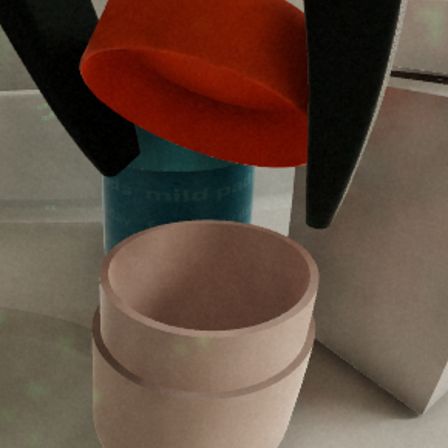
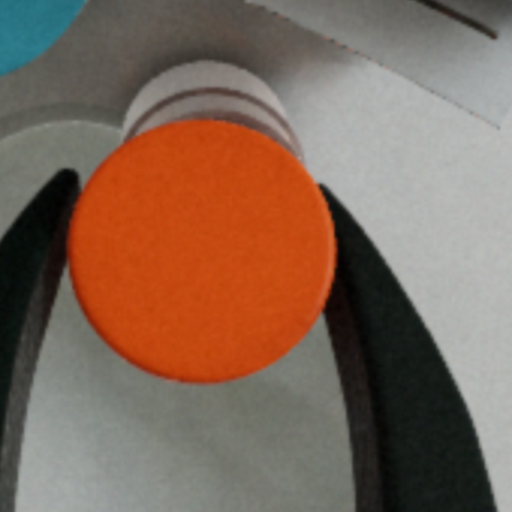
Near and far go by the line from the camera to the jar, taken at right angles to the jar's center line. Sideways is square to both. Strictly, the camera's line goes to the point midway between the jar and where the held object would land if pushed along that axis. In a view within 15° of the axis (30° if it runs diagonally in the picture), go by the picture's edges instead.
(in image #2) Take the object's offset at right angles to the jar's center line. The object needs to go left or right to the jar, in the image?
Right

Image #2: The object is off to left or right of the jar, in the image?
Left

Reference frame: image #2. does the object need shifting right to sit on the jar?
yes

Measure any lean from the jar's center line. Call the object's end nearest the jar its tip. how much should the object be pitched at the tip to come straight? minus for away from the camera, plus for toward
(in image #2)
+38°

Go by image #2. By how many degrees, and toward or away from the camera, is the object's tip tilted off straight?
38 degrees, away from the camera.

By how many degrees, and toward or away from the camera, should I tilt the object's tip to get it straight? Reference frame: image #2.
38 degrees, toward the camera.

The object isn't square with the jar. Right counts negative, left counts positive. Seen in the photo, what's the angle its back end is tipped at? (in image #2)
-4°

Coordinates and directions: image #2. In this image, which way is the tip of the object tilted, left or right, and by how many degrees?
Left, 4 degrees
